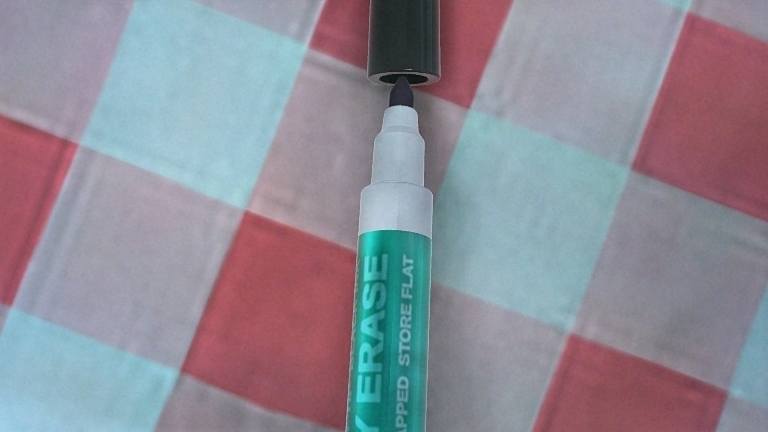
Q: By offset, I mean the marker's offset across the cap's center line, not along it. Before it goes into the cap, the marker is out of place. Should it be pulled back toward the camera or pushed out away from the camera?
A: Pushed out

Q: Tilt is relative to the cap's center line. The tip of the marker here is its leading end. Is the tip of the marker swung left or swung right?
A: It's swung right.

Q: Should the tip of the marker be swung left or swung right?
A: It should be swung left.

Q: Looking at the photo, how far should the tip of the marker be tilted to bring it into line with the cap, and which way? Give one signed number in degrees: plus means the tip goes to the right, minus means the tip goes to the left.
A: -2°

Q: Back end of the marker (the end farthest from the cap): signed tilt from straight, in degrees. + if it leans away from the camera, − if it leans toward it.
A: -16°
